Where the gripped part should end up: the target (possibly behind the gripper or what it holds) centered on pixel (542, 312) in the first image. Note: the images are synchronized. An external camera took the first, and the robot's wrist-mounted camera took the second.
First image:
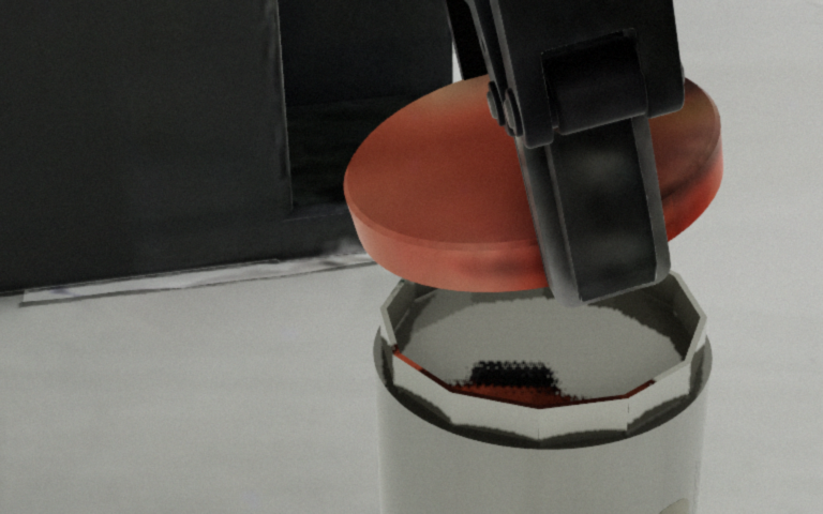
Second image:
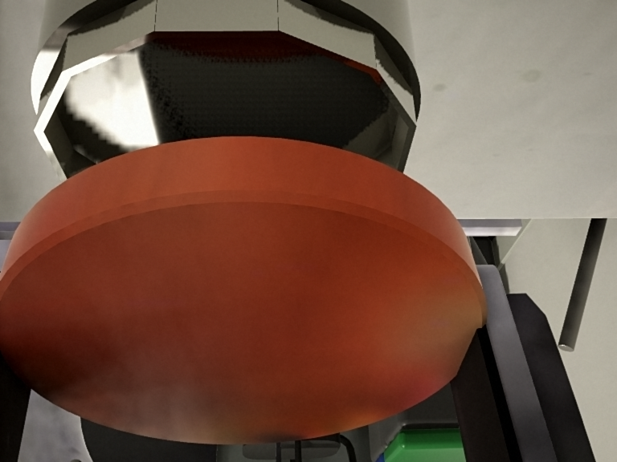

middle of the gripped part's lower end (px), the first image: (536, 186)
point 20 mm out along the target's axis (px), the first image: (543, 230)
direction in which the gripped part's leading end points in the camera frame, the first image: [0.22, 0.83, 0.51]
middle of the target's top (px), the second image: (230, 156)
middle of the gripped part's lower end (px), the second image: (245, 298)
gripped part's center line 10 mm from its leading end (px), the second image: (245, 351)
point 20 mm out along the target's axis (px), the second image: (229, 253)
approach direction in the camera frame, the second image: [-0.04, -0.89, 0.45]
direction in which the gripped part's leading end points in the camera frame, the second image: [-0.05, -0.79, 0.62]
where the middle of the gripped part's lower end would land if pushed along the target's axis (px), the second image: (246, 153)
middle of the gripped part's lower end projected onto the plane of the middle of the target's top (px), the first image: (534, 306)
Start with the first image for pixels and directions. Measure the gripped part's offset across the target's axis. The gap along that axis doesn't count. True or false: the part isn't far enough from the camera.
False
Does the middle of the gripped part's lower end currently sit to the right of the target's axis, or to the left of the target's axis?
left
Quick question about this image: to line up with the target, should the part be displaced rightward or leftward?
It should be displaced rightward.
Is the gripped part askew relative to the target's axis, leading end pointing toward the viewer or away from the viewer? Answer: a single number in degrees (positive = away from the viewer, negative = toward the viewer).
+2
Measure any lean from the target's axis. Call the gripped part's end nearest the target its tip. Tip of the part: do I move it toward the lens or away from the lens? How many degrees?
Toward the lens, 2°
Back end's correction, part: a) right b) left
a
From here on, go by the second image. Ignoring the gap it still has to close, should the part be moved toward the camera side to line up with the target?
No
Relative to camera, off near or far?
Near
